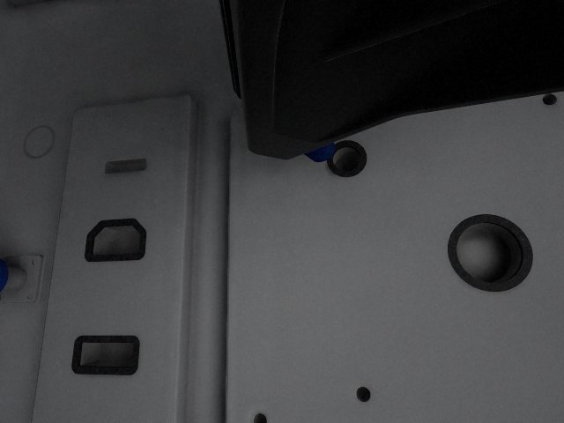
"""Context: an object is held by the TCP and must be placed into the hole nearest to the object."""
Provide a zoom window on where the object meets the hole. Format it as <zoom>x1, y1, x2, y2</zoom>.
<zoom>250, 90, 360, 200</zoom>
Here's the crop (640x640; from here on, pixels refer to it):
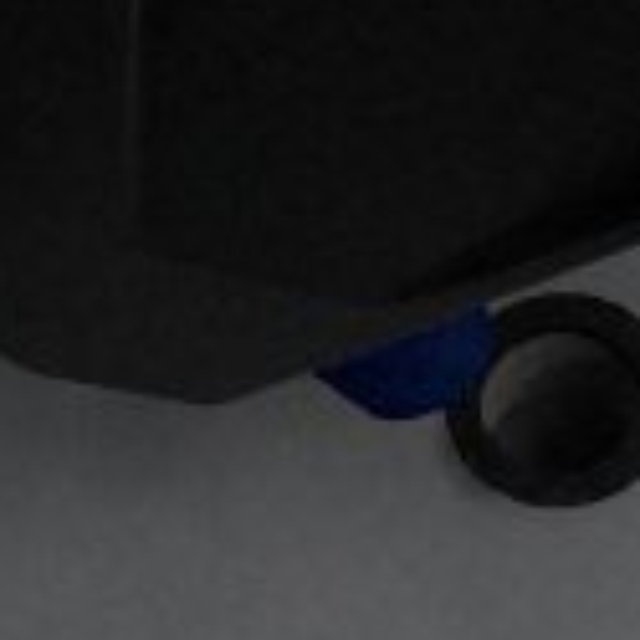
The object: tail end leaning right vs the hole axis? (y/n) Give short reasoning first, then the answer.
Leading end at (413, 344)
10 mm back along its center line: (338, 281)
If it were straight, that would be at (398, 254)
The difference has a component of 62.7 px left
At about 22.31 px/mm, that's 62.7 / 22.31 = 2.8 mm
Its tail end leans asin(2.8 / 10) = 16° that way, so its leading end points right
So: no
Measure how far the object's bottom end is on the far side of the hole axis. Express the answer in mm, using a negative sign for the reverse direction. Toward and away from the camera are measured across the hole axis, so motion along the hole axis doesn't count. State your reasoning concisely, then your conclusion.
Leading end at (413, 344), hole at (560, 398)
Gap along the axis ≈ 12.9 mm
Pushed straight in, it lands at (428, 437)
Its miss has a component of 25.9 px towards the camera
Scale that way ≈ 16.82 px/mm
Offset = 25.9 / 16.82 = 1.5 mm
So: -1.5
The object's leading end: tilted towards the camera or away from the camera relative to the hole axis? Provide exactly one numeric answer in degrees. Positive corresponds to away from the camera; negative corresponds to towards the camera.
5
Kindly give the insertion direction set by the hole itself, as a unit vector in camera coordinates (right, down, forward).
[0.18, 0.23, 0.96]
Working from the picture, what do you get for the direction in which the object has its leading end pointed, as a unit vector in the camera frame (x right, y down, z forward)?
[0.45, 0.12, 0.89]
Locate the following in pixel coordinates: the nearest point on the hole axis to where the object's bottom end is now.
(561, 300)
